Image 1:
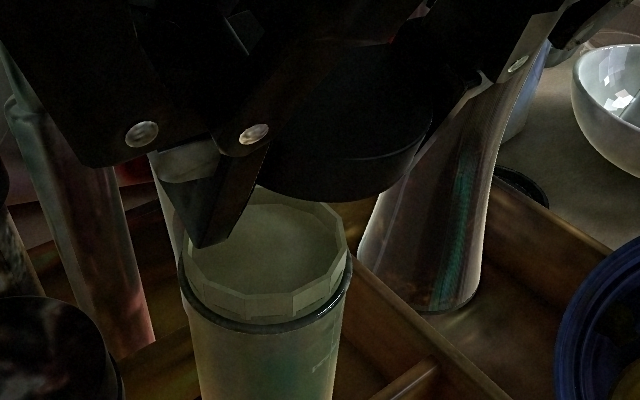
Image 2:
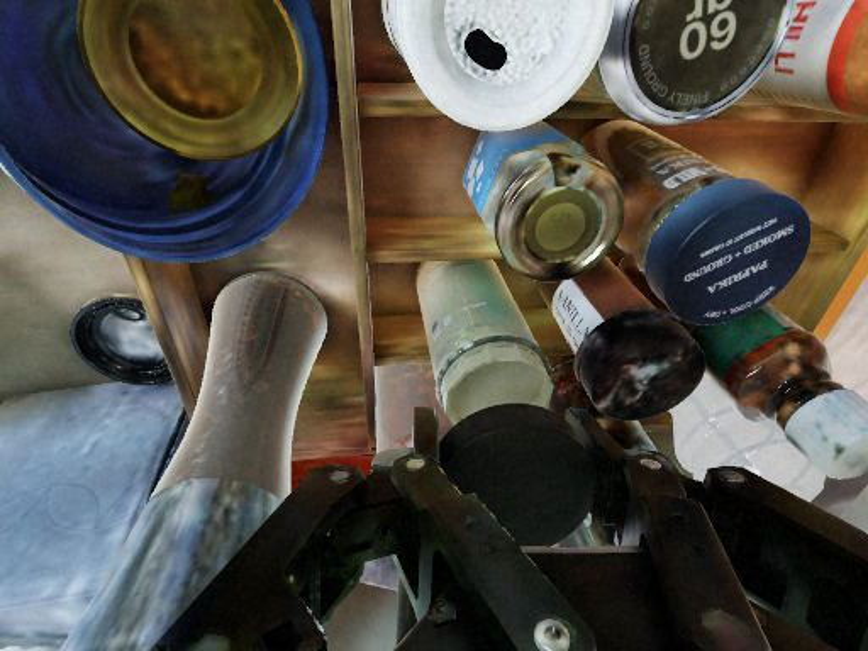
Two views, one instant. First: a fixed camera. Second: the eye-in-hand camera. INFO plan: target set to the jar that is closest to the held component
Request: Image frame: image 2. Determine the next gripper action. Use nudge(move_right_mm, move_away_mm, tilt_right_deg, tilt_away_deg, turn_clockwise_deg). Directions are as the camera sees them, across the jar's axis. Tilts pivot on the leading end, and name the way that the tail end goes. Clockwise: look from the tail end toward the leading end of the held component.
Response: nudge(5.1, 8.5, 0, 14, 0)
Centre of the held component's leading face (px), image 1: (308, 116)
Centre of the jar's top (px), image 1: (265, 235)
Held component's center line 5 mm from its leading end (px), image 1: (313, 99)
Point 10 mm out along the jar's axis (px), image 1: (265, 207)
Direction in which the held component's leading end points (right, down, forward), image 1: [-0.25, 0.64, 0.73]
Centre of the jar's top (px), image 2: (499, 400)
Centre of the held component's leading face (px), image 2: (507, 470)
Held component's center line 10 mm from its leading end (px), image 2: (514, 492)
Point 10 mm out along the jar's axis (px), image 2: (505, 418)
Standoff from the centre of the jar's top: 38 mm
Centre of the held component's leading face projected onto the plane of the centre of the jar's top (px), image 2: (482, 389)
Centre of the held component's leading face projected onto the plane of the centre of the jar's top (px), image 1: (302, 237)
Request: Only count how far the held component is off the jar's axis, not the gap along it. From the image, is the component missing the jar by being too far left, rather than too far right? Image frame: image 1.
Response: No
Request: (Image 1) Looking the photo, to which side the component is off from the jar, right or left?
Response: Right
